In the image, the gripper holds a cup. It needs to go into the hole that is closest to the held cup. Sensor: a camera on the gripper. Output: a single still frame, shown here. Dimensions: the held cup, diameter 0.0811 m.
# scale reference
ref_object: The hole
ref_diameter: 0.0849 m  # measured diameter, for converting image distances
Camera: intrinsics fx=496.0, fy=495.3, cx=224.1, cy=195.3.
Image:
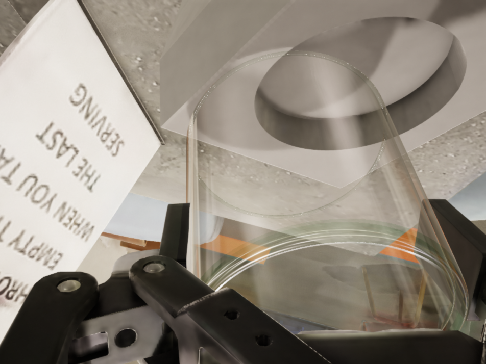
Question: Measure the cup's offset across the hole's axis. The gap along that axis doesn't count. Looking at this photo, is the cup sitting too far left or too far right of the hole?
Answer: It's sitting too far left.
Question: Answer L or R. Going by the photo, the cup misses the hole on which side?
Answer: L
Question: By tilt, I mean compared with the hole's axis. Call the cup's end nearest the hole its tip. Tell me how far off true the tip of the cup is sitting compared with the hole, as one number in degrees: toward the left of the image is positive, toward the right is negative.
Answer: 4°
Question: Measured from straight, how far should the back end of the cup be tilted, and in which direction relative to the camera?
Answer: 22°, away from the camera
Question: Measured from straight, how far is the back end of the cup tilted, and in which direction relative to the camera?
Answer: 22°, toward the camera
